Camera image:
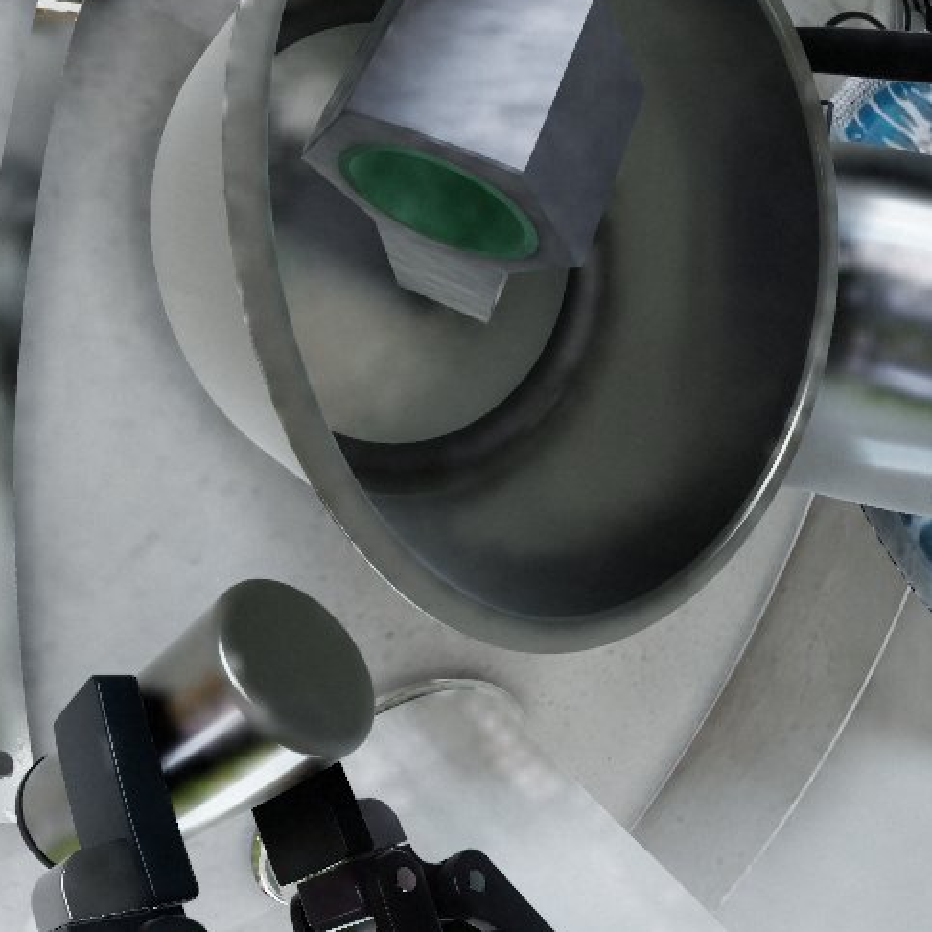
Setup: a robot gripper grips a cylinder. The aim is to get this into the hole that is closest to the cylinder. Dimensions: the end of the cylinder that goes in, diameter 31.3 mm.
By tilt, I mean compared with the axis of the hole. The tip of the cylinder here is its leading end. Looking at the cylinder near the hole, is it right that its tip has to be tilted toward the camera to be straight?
No
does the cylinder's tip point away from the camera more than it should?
no
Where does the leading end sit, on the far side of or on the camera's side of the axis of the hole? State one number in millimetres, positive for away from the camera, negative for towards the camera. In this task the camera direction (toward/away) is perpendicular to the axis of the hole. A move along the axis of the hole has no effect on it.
-25
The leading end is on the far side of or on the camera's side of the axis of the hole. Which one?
camera's side
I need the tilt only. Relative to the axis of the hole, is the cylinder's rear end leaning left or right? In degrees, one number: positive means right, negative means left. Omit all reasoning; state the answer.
-19
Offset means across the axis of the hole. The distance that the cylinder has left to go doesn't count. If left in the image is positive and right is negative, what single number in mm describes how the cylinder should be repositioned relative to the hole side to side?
+13 mm
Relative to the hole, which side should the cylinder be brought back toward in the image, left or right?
Left
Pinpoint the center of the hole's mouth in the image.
x=436, y=205
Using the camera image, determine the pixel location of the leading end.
x=304, y=659
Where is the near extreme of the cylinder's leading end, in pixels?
x=266, y=722
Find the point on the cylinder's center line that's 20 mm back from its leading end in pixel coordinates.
x=228, y=716
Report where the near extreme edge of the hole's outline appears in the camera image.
x=447, y=167
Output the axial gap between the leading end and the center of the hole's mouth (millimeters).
79
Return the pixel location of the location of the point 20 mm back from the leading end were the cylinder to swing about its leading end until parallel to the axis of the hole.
x=250, y=760
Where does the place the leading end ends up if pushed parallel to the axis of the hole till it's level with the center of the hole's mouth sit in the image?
x=528, y=184
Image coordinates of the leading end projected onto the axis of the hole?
x=257, y=584
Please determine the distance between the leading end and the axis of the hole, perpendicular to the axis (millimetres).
28
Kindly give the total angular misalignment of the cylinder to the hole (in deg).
27
